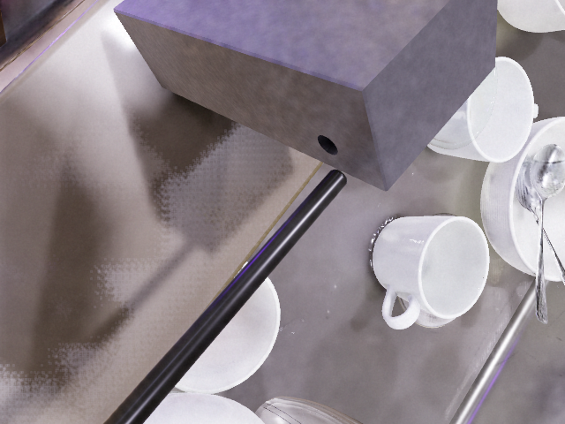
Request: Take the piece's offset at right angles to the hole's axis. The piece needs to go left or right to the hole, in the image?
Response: Left
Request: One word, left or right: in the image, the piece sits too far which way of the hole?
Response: right
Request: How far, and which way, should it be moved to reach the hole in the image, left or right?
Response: 7 mm left
